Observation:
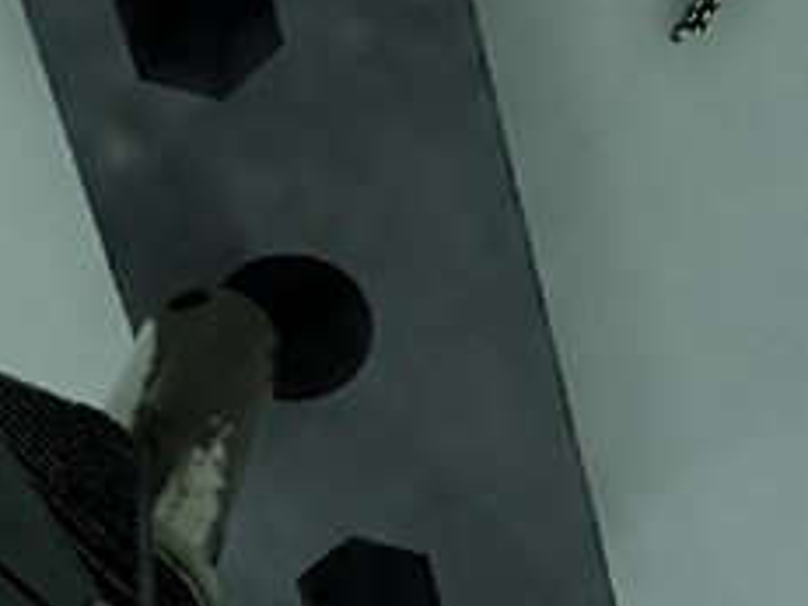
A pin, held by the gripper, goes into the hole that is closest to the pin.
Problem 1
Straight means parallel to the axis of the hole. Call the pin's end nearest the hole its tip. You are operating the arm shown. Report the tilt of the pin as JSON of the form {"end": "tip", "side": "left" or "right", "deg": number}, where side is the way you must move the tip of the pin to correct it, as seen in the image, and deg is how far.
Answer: {"end": "tip", "side": "left", "deg": 7}
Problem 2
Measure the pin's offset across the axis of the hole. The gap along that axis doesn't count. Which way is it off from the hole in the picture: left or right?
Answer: Left
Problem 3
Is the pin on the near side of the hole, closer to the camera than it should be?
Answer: Yes
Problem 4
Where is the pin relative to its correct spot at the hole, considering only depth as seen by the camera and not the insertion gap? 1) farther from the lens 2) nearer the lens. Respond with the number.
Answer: 2
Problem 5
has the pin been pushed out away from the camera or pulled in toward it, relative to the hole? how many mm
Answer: pulled in toward the camera, 3.1 mm
